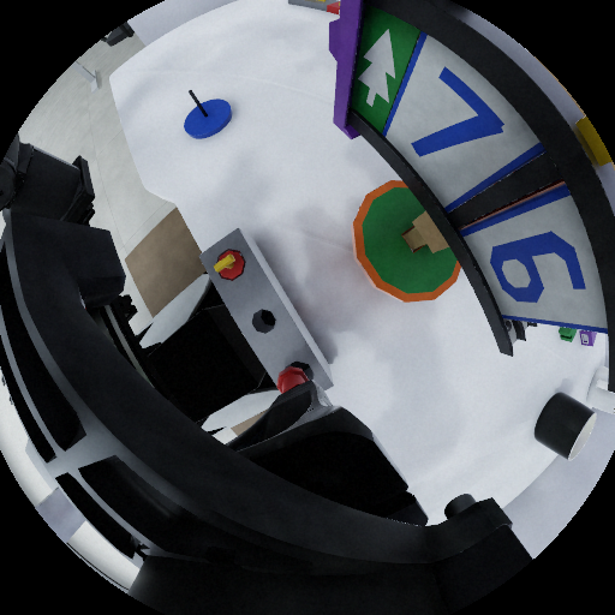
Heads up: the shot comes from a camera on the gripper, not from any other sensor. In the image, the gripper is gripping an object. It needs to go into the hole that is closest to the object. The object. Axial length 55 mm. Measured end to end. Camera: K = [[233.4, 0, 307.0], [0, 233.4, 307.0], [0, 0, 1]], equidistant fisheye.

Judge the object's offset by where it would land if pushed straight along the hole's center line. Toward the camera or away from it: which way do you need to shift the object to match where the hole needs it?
Away
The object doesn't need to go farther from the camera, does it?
Yes, it does.
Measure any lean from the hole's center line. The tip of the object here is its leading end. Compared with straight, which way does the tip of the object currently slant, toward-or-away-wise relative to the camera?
Away from the camera
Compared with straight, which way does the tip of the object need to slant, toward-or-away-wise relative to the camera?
Toward the camera
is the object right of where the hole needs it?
no
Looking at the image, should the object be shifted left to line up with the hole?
No
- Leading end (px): [292, 380]
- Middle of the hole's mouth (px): [298, 376]
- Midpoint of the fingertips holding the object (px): [306, 402]
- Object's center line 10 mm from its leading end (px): [293, 385]
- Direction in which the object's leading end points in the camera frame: [-0.18, 0.03, 0.98]
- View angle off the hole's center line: 22°
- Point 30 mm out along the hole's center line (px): [295, 394]
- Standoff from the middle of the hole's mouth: 13.9 mm
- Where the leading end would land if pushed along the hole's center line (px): [293, 373]
